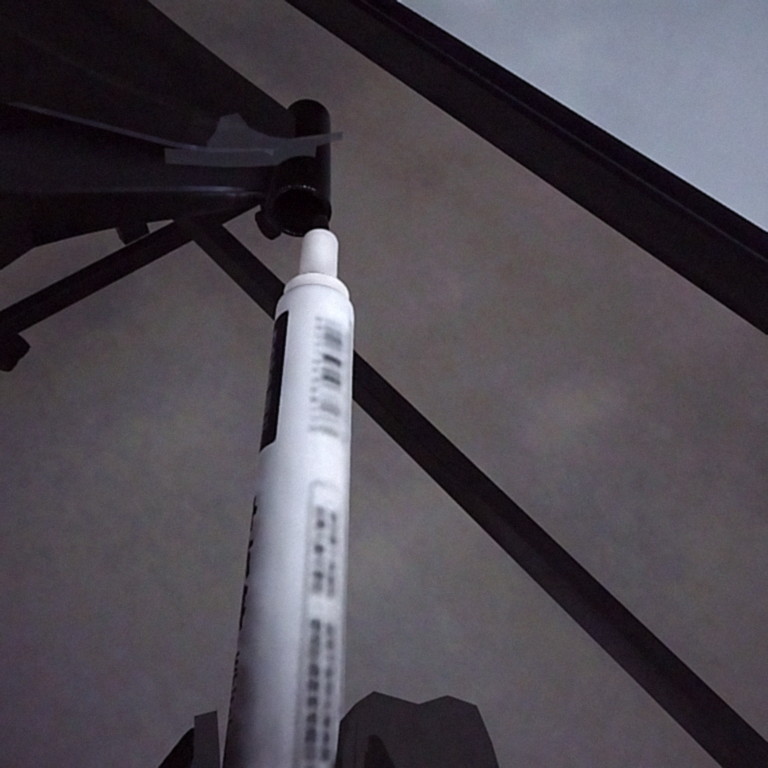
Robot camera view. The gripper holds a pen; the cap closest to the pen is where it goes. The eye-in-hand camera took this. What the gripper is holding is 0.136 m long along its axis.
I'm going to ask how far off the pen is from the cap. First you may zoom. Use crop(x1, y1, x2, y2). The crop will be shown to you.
crop(220, 150, 420, 350)
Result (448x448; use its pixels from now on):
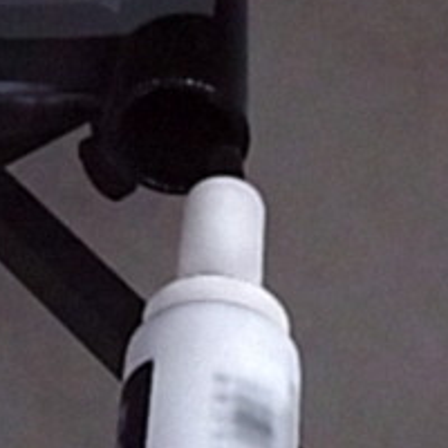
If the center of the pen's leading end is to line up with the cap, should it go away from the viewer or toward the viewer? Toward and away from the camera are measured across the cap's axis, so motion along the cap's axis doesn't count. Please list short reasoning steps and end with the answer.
Leading end at [228, 149], cap at [176, 139]
Gap along the axis ≈ 3.0 mm
Pushed straight in, it lands at [229, 129]
Its miss has a component of 15.4 px toward the viewer
Scale that way ≈ 8.3 px/mm
Offset = 15.4 / 8.3 = 1.9 mm
Final answer: away
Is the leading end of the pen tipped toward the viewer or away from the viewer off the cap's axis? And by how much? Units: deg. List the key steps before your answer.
Leading end at [228, 149]
30 mm back along its center line: [211, 388]
If it were straight, that would be at [214, 375]
The difference has a component of 12.9 px away from the viewer
At about 8.16 px/mm, that's 12.9 / 8.16 = 1.6 mm
Its tail end leans asin(1.6 / 30) = 3° that way, so its leading end points toward the viewer
Final answer: toward, 3 degrees
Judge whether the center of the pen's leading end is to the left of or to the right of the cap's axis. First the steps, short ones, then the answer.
Leading end at [228, 149], cap at [176, 139]
Gap along the axis ≈ 3.0 mm
Pushed straight in, it lands at [229, 129]
Its miss has a component of 52.3 px to the right
Scale that way ≈ 10.36 px/mm
Offset = 52.3 / 10.36 = 5.0 mm
Final answer: right
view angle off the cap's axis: 38 degrees
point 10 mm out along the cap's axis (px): [170, 207]
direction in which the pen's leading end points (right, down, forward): [0.00, -0.81, 0.58]
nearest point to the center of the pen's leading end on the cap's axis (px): [174, 159]
